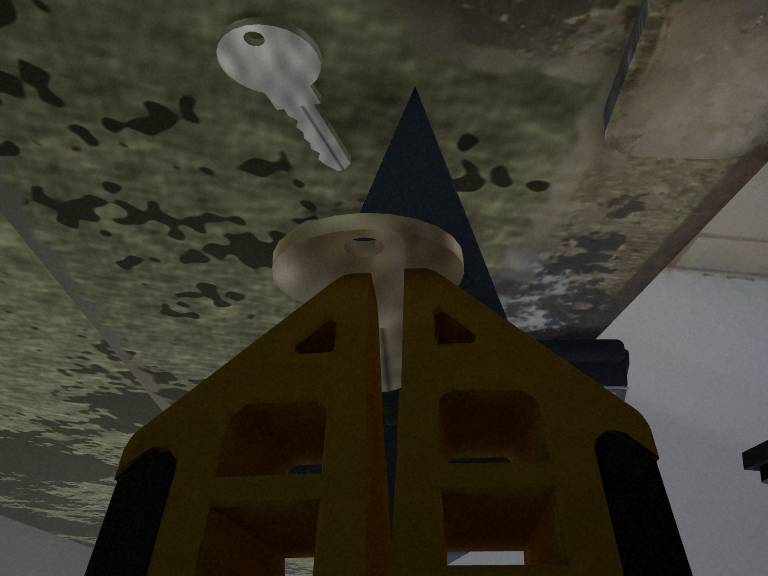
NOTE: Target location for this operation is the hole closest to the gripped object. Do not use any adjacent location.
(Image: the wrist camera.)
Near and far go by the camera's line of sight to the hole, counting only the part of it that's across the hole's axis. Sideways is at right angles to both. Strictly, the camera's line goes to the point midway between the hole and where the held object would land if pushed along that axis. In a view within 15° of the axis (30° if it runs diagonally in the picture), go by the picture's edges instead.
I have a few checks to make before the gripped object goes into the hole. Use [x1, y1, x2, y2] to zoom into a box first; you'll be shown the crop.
[360, 320, 480, 440]
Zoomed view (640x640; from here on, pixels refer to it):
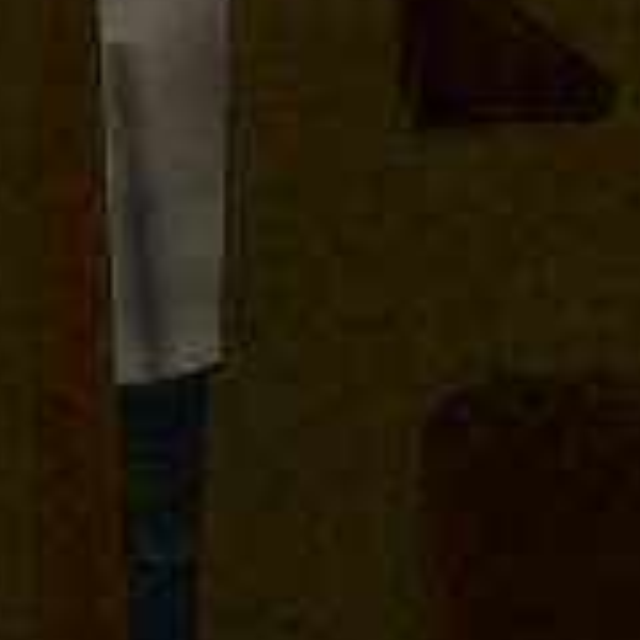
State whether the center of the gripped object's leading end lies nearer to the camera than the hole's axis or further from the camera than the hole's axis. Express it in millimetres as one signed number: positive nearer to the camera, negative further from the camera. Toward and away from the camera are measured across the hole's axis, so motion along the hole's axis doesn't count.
-0.9
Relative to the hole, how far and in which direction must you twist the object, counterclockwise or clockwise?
Twist it 3° clockwise.
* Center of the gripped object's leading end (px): [139, 352]
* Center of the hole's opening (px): [233, 512]
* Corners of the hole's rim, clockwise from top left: [104, 462], [367, 461], [365, 563], [99, 563]
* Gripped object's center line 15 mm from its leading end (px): [117, 204]
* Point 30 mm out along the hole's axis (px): [102, 263]
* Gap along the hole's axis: 18.3 mm
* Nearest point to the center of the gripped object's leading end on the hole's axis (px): [159, 371]
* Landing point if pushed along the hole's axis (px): [215, 495]
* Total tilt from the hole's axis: 7 deg
